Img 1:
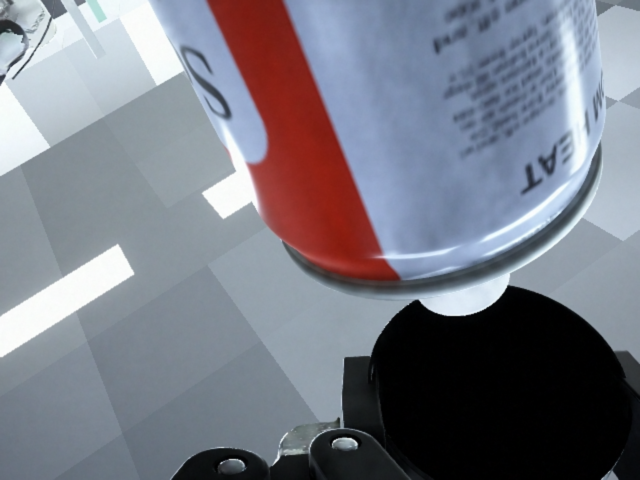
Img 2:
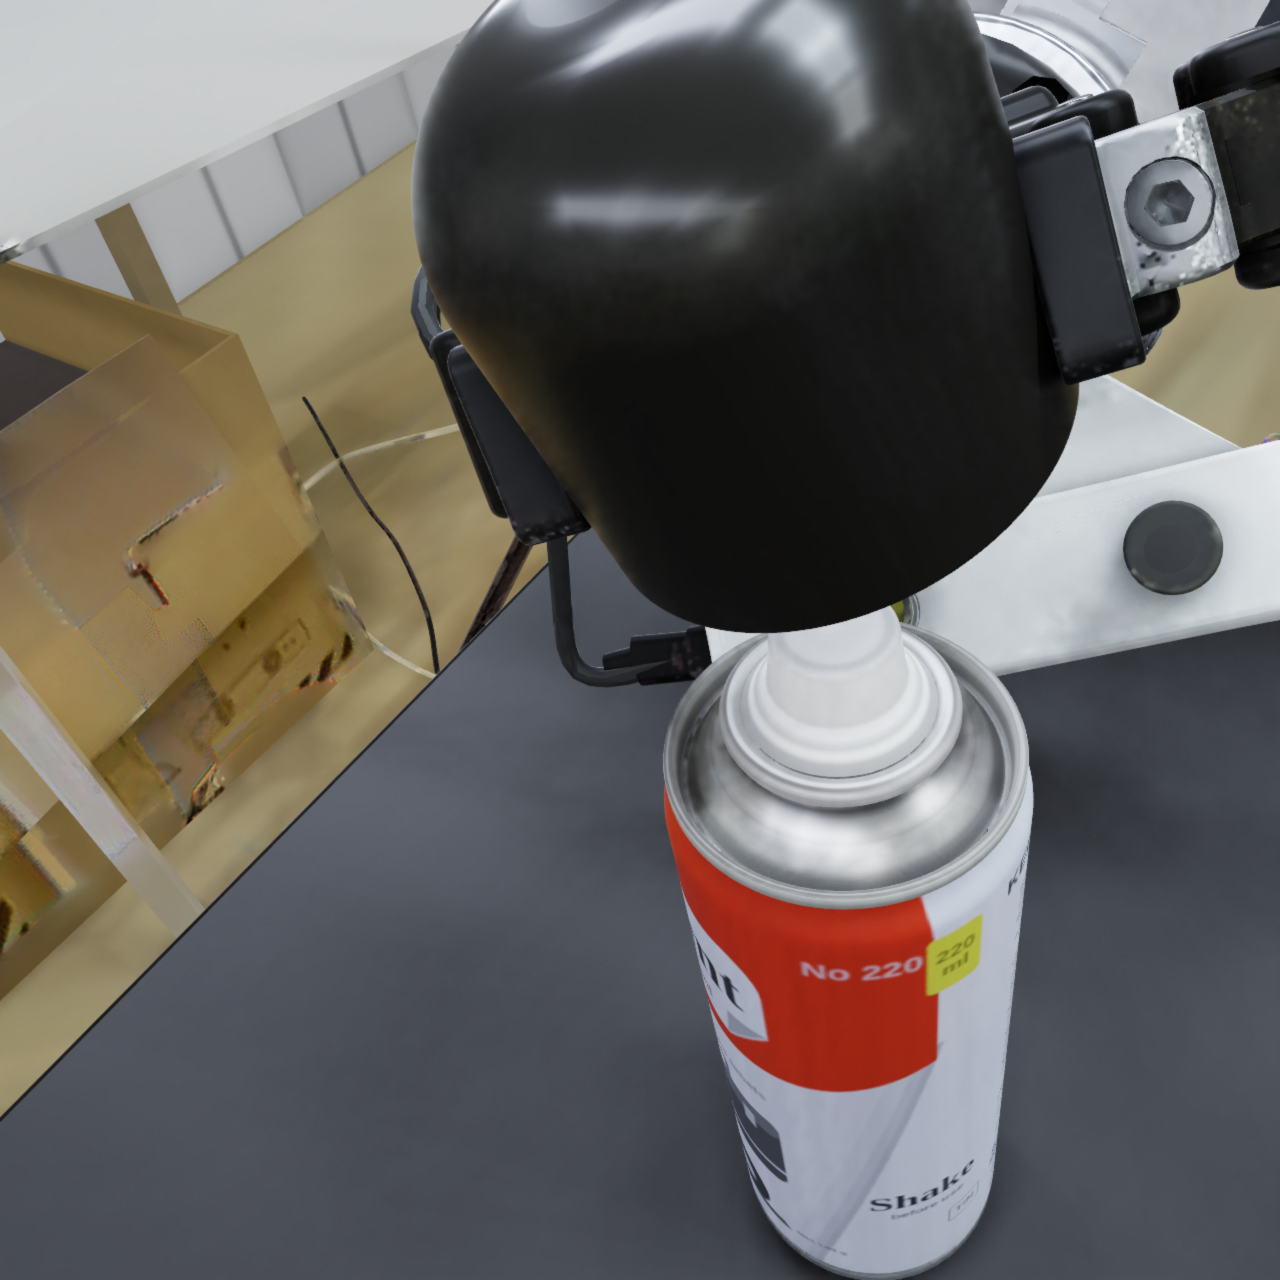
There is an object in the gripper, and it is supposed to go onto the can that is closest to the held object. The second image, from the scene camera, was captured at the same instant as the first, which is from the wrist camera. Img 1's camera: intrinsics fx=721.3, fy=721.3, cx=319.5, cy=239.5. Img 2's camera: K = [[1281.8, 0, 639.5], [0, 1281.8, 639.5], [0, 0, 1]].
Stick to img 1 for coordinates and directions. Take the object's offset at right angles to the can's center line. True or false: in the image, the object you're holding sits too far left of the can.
False
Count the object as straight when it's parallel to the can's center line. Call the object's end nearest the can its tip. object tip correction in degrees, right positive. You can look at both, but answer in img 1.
-16
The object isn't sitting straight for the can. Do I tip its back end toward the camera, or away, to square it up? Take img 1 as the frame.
Toward
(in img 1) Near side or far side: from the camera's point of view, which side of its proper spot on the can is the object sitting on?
Far side
